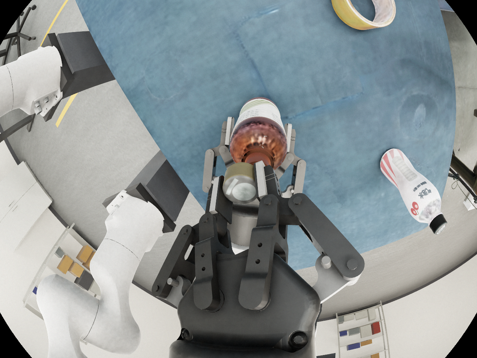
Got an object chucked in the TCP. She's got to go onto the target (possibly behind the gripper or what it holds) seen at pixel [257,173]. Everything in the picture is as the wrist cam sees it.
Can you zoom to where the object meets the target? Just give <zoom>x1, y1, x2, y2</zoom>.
<zoom>190, 130, 290, 230</zoom>
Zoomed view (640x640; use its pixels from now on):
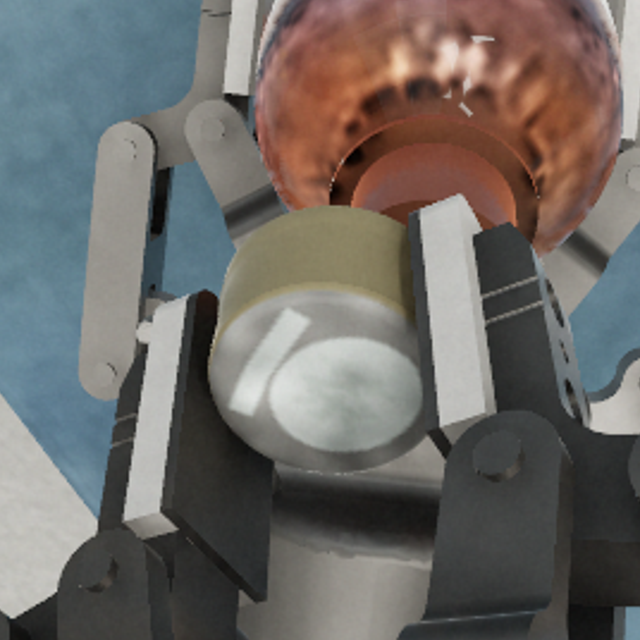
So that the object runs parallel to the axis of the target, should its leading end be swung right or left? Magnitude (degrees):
right, 0.8°
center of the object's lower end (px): [338, 304]
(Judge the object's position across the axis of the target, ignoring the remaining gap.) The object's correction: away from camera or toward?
Away from the camera.
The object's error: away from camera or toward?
Toward the camera.
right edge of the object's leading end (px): [454, 317]
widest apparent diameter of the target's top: 178 px
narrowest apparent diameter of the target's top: 147 px
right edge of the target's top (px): [518, 287]
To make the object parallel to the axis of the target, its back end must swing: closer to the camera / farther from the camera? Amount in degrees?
farther, 0.5°
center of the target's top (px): [429, 276]
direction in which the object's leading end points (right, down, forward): [0.10, -0.58, 0.81]
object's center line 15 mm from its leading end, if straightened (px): [326, 376]
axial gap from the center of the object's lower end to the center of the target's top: 11.1 mm
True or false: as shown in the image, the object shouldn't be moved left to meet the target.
True
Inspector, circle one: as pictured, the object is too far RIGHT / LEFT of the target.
Left
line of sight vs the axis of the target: 34.3°
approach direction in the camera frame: [0.12, -0.59, 0.80]
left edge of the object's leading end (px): [223, 292]
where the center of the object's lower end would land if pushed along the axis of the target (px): [346, 258]
